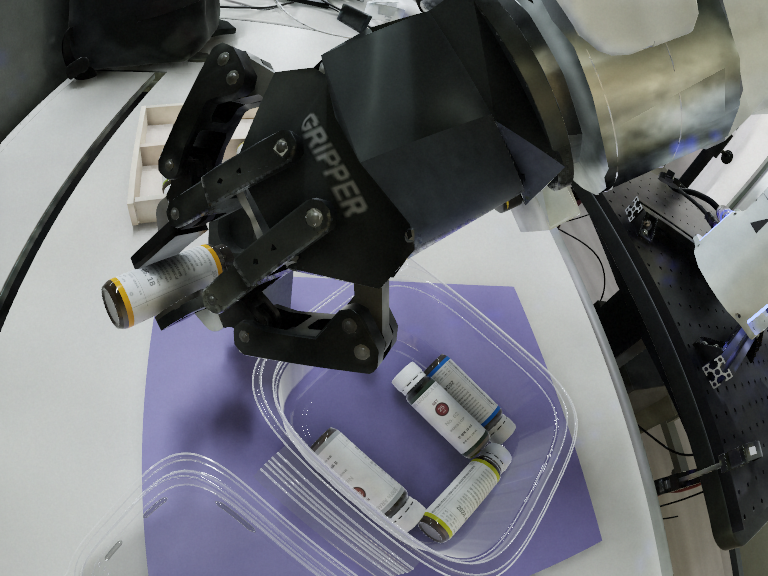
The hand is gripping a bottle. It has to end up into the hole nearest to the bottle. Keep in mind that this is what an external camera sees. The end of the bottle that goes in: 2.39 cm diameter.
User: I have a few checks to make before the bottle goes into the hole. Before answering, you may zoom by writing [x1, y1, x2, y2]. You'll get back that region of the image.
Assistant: [80, 120, 290, 330]
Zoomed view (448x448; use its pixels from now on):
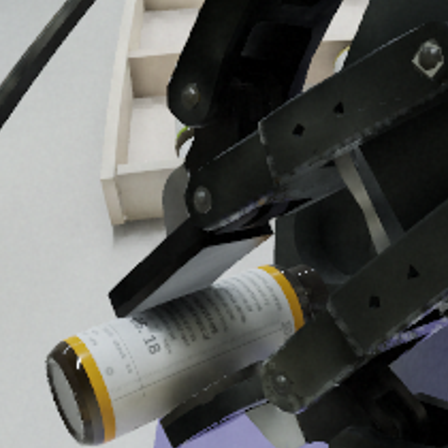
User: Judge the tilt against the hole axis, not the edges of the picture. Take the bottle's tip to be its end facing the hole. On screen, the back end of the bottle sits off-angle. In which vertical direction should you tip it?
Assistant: Up
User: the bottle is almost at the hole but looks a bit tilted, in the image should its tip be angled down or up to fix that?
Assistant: its tip should be angled down.
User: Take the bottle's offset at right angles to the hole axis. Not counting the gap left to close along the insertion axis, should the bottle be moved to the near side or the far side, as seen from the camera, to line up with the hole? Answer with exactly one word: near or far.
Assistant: near
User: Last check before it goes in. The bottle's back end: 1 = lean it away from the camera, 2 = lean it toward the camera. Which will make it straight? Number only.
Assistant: 2
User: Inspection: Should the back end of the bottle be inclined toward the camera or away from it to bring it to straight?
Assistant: The back end should be inclined 16° toward the camera.
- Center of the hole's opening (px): (331, 234)
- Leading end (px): (310, 298)
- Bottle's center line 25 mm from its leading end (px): (229, 330)
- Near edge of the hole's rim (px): (369, 224)
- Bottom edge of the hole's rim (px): (341, 283)
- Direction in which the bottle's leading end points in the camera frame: [0.53, -0.34, 0.78]
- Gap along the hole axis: 11 mm
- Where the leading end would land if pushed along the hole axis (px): (337, 290)
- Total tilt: 17°
